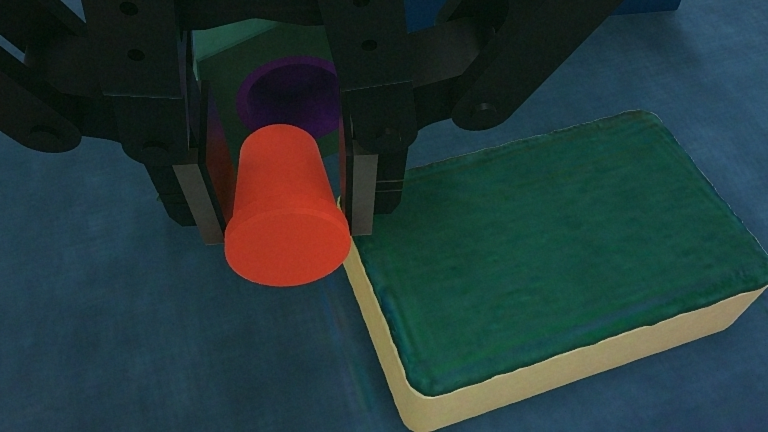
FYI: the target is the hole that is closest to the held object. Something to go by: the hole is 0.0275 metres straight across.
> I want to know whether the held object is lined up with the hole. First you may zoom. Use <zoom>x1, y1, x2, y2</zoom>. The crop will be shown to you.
<zoom>160, 0, 450, 290</zoom>
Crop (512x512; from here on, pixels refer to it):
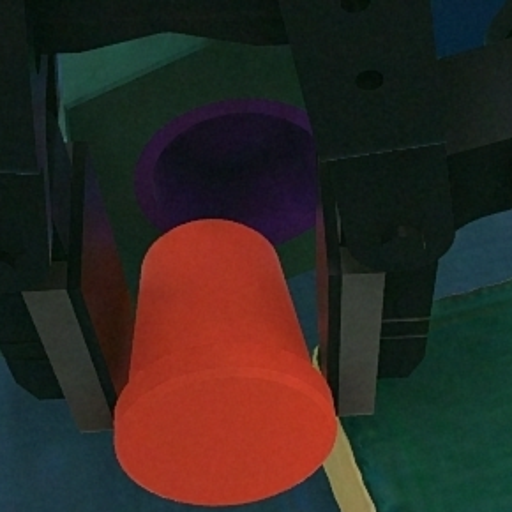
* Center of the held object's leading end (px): (210, 267)
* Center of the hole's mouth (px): (241, 180)
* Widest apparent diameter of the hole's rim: 177 px
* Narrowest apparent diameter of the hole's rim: 127 px
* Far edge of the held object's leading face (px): (218, 314)
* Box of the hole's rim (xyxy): [152, 112, 328, 240]
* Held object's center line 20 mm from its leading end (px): (220, 366)
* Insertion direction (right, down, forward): [-0.19, -0.80, 0.57]
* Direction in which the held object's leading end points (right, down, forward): [-0.17, -0.75, 0.64]
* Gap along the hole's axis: 15.1 mm
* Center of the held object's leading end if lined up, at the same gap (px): (253, 252)
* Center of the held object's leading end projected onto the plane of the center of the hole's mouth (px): (200, 195)

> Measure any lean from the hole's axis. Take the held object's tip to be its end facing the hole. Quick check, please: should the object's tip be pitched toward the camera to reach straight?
Yes

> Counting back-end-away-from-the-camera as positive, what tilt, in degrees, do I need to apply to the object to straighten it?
5 degrees

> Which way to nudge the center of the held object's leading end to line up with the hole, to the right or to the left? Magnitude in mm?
6.6 mm right

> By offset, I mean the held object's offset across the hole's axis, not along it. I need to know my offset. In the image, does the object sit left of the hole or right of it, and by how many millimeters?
Left of it, 6.6 mm

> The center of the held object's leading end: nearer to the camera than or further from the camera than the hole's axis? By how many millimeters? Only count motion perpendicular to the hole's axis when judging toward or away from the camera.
2.1 mm further
